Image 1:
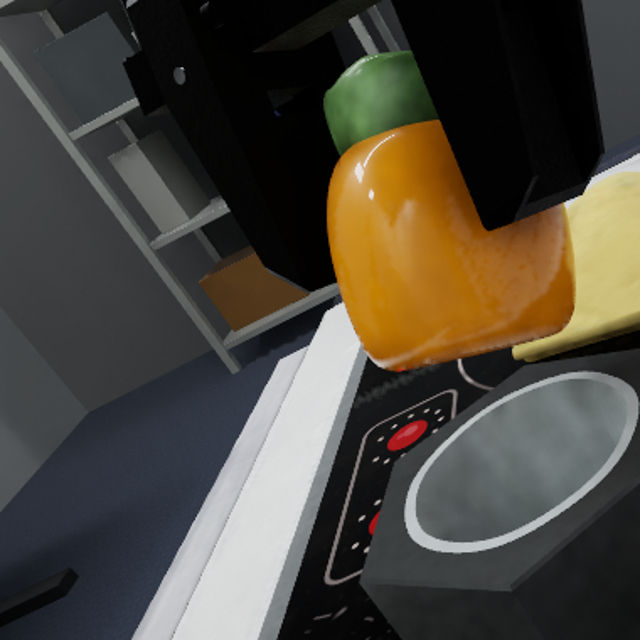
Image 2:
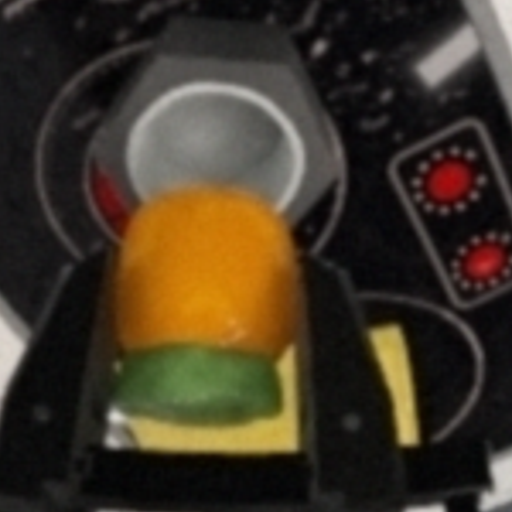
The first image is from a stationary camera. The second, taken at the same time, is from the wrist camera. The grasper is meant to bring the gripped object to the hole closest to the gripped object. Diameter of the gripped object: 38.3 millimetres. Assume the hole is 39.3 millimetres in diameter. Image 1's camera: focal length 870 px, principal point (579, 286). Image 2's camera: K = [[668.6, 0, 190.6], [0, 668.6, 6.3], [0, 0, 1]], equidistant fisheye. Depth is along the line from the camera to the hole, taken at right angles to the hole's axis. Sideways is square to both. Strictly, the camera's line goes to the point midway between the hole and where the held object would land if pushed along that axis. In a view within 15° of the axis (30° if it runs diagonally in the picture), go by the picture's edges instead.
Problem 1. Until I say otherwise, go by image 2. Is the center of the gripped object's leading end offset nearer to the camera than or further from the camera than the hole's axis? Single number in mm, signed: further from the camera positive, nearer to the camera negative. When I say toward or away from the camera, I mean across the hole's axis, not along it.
+2.9
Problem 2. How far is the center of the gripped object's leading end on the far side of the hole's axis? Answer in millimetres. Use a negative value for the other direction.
+2.9
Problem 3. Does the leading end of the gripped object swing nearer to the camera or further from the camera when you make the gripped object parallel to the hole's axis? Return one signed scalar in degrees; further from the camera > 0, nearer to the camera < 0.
+30
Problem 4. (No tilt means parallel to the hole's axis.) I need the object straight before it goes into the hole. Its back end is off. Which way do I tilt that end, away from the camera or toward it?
Toward the camera.
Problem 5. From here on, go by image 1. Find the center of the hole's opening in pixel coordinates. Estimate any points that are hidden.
(518, 453)
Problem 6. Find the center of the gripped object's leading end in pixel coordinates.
(473, 356)
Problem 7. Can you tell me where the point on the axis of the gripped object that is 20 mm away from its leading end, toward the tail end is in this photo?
(451, 235)
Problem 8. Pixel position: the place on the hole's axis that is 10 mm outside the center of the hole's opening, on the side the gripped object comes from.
(489, 406)
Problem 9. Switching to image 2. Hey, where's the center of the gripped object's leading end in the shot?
(211, 213)
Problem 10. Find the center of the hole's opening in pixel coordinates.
(214, 163)
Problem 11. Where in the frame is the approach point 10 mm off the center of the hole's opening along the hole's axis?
(212, 184)
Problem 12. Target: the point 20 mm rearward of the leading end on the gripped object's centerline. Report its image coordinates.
(206, 296)
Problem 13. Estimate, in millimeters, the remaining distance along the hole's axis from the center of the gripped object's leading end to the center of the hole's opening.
17.9 mm
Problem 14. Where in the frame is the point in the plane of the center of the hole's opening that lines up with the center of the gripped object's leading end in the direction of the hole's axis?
(215, 174)
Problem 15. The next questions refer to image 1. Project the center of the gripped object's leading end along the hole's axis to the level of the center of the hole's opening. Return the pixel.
(525, 441)
